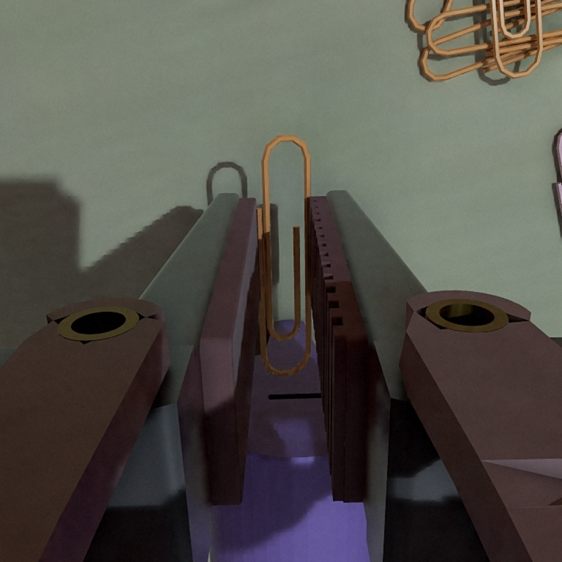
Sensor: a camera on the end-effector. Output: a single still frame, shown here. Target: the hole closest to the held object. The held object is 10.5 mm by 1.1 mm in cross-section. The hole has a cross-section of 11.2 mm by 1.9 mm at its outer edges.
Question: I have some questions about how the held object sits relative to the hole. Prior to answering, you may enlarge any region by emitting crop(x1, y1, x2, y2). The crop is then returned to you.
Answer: crop(140, 210, 370, 440)
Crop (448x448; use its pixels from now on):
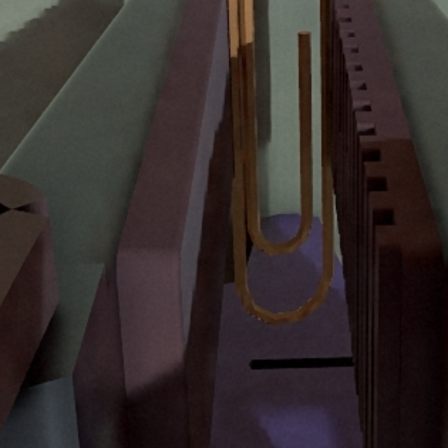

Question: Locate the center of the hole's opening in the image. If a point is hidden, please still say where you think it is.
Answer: x=302, y=363

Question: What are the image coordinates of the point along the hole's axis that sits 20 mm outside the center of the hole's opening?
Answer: x=300, y=187

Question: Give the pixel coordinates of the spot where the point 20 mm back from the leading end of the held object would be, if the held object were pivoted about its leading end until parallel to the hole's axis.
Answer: x=283, y=141

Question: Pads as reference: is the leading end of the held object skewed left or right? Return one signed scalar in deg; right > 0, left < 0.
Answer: 0

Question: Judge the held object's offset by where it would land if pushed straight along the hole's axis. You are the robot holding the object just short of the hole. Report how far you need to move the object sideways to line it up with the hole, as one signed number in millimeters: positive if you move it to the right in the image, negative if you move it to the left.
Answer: +1.6 mm

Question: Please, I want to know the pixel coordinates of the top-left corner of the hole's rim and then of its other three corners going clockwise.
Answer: x=248, y=359, x=355, y=356, x=356, y=366, x=248, y=369

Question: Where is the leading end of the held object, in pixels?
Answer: x=286, y=322

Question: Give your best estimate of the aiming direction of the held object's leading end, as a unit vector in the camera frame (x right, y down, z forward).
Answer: [0.02, 0.93, 0.36]

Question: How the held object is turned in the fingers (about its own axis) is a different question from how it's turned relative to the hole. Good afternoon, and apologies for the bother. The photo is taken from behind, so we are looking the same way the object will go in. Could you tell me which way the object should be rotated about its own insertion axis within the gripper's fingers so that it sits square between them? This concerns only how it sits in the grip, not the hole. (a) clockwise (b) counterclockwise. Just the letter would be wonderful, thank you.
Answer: a

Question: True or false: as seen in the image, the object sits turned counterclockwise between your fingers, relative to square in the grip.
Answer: True

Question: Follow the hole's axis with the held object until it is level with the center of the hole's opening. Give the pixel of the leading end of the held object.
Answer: x=286, y=361

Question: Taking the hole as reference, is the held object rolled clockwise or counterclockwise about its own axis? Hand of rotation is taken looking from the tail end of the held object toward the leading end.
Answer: counterclockwise

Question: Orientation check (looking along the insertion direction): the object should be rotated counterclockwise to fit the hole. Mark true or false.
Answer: False
